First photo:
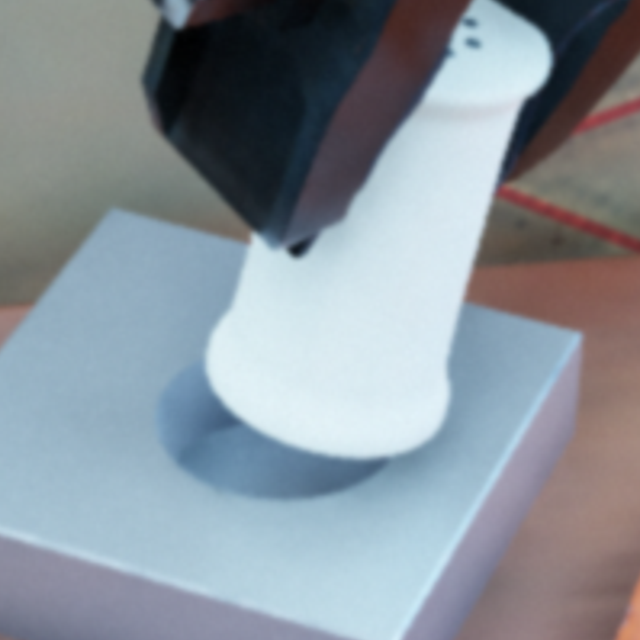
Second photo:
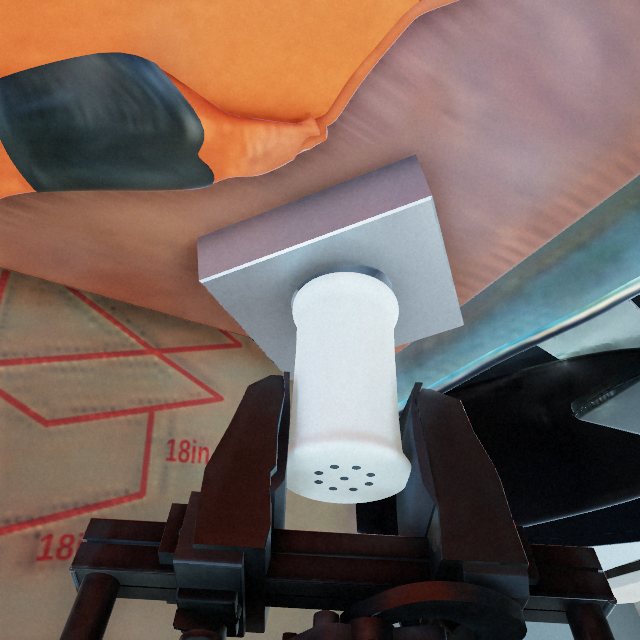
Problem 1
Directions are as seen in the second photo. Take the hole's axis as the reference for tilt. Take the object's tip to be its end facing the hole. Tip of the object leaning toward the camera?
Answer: No

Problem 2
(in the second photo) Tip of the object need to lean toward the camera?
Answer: Yes

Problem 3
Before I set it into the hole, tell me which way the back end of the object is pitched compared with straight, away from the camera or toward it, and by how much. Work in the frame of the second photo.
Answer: Toward the camera by 7°

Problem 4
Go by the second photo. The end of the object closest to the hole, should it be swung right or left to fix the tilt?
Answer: It should be swung left.

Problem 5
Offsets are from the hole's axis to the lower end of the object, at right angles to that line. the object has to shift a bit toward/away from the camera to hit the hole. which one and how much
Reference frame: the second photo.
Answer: away, 6 mm

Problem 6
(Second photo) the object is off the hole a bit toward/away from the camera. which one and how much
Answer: toward, 6 mm
